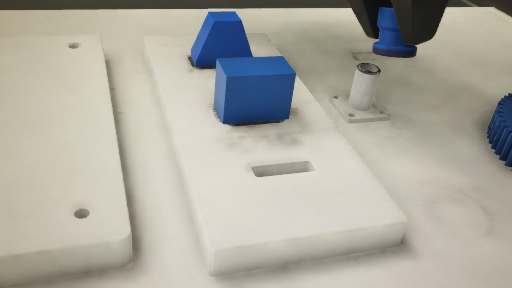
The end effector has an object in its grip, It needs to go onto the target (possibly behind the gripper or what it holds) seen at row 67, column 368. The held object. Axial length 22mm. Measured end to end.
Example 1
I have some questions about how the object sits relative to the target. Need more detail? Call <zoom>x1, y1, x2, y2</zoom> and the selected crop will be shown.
<zoom>330, 0, 460, 130</zoom>
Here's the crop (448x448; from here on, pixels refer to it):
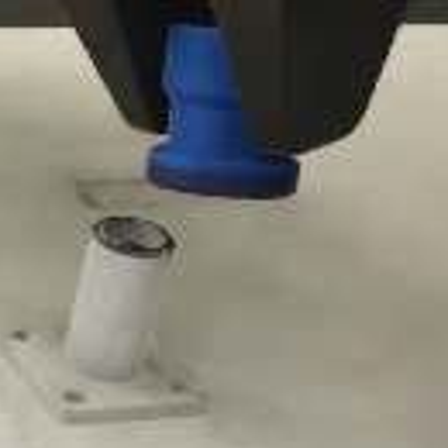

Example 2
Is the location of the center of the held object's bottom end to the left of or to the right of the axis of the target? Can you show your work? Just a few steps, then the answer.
Lower end at [219, 187], target at [133, 233]
Gap along the axis ≈ 7.0 mm
Pushed straight on, it lands at [201, 252]
Its miss has a component of 70.7 px to the right
Scale that way ≈ 10.28 px/mm
Offset = 70.7 / 10.28 = 6.9 mm
So: right

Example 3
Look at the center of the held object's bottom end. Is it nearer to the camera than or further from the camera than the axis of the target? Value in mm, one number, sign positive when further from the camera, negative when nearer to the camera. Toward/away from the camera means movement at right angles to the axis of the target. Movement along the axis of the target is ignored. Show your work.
Lower end at [219, 187], target at [133, 233]
Gap along the axis ≈ 7.0 mm
Pushed straight on, it lands at [201, 252]
Its miss has a component of 4.0 px nearer to the camera
Scale that way ≈ 4.15 px/mm
Offset = 4.0 / 4.15 = 1.0 mm
So: -1.0

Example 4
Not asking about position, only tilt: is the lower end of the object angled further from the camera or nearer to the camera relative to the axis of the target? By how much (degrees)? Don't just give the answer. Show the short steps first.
If it were straight, the object would be seen about 68° from end-on
It's seen about 83° from end-on
Its back end leans 83 - 68 = 15° further from the camera, so its lower end points nearer to the camera
So: 15° nearer

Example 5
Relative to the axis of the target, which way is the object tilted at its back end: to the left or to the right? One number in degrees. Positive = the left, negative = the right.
7

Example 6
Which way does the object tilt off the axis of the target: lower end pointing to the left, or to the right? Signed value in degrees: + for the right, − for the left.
7
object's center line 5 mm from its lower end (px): [227, 135]
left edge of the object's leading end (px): [143, 180]
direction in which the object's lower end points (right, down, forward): [-0.06, 0.95, 0.31]
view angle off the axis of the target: 66°
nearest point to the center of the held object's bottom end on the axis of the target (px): [149, 169]
